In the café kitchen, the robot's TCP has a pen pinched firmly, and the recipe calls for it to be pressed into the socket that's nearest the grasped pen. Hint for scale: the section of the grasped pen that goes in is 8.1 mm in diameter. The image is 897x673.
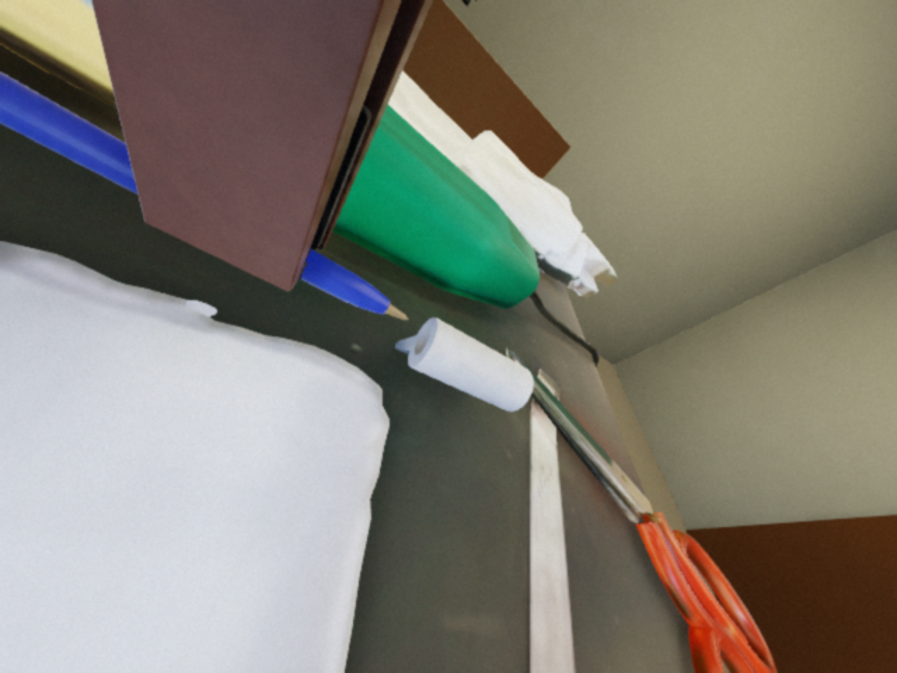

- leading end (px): (409, 320)
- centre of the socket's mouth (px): (422, 341)
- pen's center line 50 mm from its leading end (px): (222, 218)
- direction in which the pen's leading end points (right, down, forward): [0.80, 0.44, 0.39]
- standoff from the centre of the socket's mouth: 6.2 mm
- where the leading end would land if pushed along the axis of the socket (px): (426, 329)
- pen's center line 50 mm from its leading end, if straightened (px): (221, 220)

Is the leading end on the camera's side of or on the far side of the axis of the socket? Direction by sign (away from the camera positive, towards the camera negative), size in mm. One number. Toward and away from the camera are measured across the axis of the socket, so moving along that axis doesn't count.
1.9
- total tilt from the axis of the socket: 0.6°
